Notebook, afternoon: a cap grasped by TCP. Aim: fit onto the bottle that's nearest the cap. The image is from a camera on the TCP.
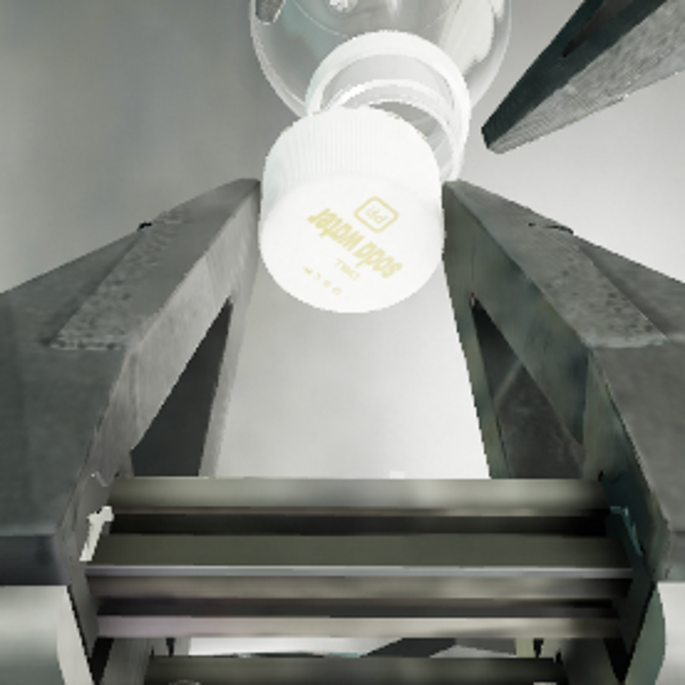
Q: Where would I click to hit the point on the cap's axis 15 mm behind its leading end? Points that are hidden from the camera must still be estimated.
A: [351, 234]
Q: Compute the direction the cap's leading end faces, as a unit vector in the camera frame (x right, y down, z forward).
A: [-0.01, -0.60, 0.80]
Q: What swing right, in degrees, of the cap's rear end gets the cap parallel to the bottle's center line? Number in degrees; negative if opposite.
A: -0.1
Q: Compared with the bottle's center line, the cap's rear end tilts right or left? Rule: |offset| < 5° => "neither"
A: neither
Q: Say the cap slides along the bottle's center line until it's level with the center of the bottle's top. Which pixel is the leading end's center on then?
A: [351, 174]
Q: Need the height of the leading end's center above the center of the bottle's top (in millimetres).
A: 3 mm
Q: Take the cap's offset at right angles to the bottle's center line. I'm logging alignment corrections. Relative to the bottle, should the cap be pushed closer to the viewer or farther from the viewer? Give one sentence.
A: It should be pushed closer to the viewer.
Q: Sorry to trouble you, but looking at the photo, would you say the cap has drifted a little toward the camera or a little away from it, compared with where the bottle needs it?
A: away
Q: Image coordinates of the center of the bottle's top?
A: [390, 159]
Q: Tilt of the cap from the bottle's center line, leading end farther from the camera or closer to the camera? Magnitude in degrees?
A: Closer, 8.8°
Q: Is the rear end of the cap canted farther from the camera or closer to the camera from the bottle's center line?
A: Farther
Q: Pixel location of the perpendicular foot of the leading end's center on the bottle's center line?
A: [390, 166]
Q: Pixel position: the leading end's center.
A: [351, 180]
